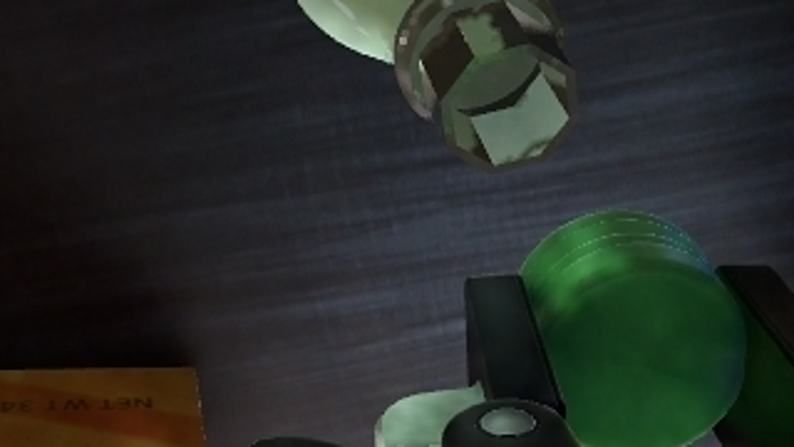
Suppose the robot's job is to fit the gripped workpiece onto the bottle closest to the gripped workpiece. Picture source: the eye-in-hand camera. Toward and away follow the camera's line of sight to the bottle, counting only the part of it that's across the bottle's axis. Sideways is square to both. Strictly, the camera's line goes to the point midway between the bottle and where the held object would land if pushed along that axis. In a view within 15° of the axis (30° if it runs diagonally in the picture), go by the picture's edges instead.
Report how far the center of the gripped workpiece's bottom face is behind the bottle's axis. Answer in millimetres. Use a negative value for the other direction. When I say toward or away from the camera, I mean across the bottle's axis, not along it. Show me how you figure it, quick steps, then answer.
Leading end at x=609, y=302, bottle at x=510, y=110
Gap along the axis ≈ 30.8 mm
Pushed straight on, it lands at x=540, y=177
Its miss has a component of 72.7 px away from the viewer
Scale that way ≈ 5.85 px/mm
Offset = 72.7 / 5.85 = 12.4 mm
=> 12.4
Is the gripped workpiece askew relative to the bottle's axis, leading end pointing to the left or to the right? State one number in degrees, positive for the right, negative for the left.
0
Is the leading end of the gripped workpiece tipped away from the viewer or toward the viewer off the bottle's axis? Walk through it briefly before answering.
If it were straight, the gripped workpiece would be seen about 41° from end-on
It's seen about 26° from end-on
Its rear end leans 41 - 26 = 15° toward the viewer, so its leading end points away from the viewer
=> Away
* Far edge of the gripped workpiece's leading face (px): x=652, y=380
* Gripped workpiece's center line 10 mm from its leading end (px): x=626, y=335
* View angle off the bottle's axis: 33°
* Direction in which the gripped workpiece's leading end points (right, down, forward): [-0.06, -0.35, 0.93]
